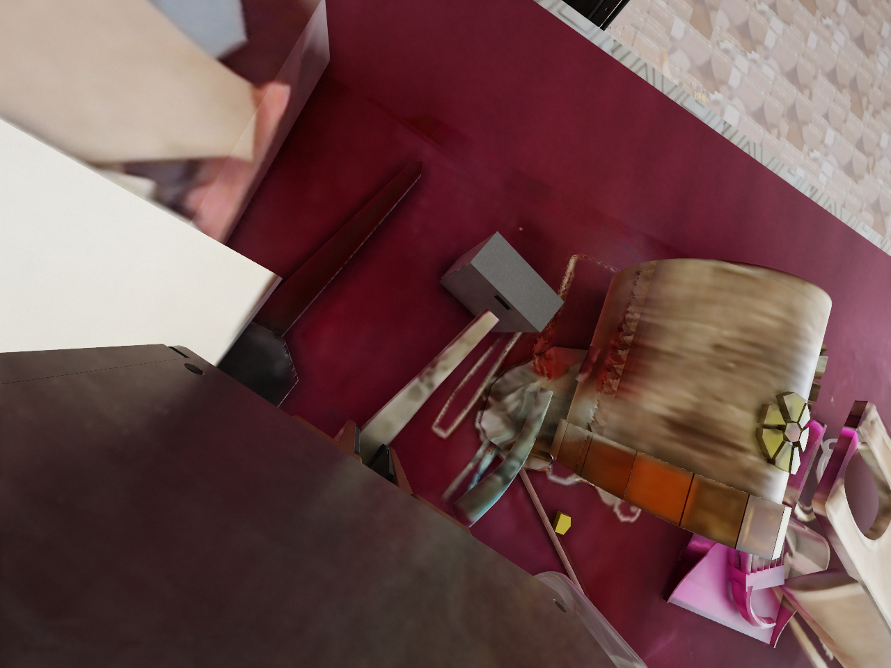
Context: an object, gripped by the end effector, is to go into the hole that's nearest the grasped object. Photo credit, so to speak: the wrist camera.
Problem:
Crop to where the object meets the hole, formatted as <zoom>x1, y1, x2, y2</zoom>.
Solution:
<zoom>420, 260, 520, 360</zoom>
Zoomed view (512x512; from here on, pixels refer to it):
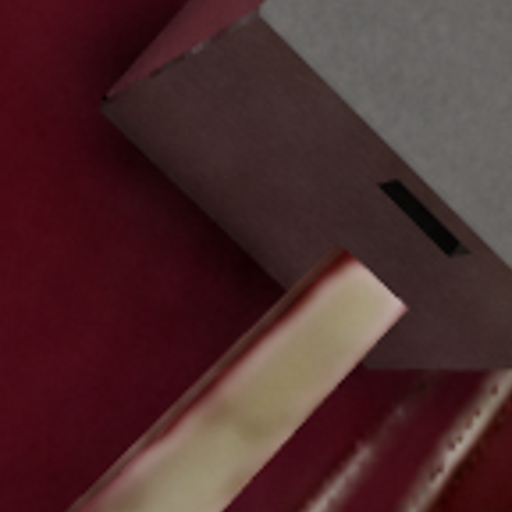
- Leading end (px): x=372, y=275
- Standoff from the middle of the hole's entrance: 8.5 mm
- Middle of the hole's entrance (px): x=423, y=219

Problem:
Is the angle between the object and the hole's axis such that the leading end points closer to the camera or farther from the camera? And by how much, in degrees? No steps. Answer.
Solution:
Closer, 14°

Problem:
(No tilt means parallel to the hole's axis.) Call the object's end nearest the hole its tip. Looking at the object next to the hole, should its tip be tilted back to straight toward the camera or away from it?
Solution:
Its tip should be tilted back away from the camera.

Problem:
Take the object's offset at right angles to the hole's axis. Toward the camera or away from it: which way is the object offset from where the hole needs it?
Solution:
Toward

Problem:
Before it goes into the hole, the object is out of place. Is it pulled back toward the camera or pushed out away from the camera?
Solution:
Pulled back
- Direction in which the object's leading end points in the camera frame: [0.68, -0.73, -0.08]
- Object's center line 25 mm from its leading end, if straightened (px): x=213, y=470
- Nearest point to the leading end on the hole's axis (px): x=372, y=282
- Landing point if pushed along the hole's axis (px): x=424, y=211

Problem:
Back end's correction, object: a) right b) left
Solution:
a

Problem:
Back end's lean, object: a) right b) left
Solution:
b
